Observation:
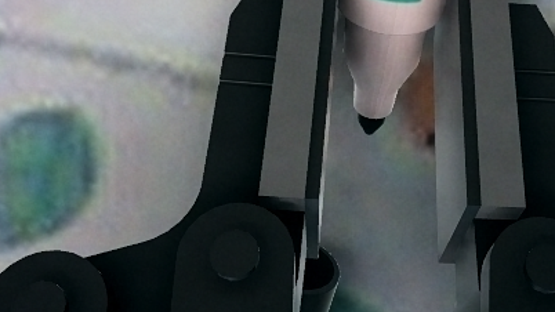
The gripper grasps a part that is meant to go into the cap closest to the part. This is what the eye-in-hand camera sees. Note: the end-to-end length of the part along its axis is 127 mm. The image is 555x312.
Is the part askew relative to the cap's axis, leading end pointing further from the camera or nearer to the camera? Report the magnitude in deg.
15° further
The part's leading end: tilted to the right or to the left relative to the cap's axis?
right
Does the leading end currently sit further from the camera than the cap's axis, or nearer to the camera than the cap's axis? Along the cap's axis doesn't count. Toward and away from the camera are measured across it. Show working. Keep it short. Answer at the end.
Leading end at [369, 131], cap at [300, 264]
Gap along the axis ≈ 29.3 mm
Pushed straight in, it lands at [326, 262]
Its miss has a component of 10.0 px further from the camera
Scale that way ≈ 3.51 px/mm
Offset = 10.0 / 3.51 = 2.8 mm
=> further
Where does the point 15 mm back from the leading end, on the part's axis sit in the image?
[379, 63]
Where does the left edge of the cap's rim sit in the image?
[266, 254]
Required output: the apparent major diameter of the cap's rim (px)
70
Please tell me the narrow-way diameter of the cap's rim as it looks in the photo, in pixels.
46
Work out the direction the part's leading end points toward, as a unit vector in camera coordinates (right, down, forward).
[-0.13, 0.74, 0.66]
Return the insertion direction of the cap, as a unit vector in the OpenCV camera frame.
[-0.28, 0.85, 0.44]
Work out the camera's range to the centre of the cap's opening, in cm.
14.1 cm
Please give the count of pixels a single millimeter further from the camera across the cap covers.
3.6
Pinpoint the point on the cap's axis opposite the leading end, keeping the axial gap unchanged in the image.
[340, 131]
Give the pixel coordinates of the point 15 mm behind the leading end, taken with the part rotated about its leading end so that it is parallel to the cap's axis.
[394, 53]
